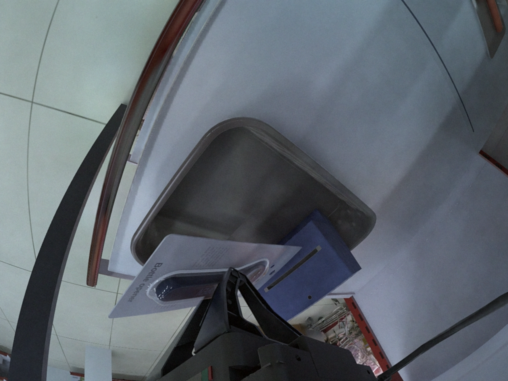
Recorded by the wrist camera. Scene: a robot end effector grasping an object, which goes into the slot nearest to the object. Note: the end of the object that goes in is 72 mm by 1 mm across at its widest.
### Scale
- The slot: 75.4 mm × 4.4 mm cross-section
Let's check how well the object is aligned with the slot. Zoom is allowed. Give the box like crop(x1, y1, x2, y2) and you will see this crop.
crop(70, 71, 380, 381)
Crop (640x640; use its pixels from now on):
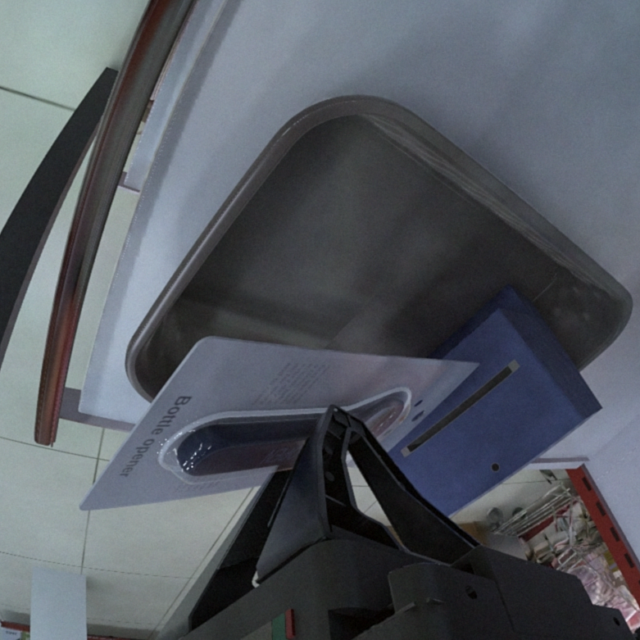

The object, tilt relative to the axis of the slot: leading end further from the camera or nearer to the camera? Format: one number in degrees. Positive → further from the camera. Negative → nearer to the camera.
+4

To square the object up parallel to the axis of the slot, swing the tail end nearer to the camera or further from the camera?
further

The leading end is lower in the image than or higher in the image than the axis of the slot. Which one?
higher

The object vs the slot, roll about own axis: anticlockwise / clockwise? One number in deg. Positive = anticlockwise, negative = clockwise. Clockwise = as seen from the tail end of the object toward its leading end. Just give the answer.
+5

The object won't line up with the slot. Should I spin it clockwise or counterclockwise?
Spin it 5° clockwise.

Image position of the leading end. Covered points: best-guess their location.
[428, 413]

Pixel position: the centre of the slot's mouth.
[457, 412]

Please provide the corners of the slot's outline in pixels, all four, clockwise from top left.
[406, 446], [507, 365], [512, 372], [410, 452]

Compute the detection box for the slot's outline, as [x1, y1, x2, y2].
[406, 365, 512, 452]

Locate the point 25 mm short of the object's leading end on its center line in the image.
[404, 417]

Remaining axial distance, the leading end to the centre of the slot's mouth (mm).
32 mm

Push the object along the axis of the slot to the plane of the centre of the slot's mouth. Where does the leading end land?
[456, 408]

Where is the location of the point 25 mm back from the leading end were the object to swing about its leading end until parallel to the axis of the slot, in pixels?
[401, 418]
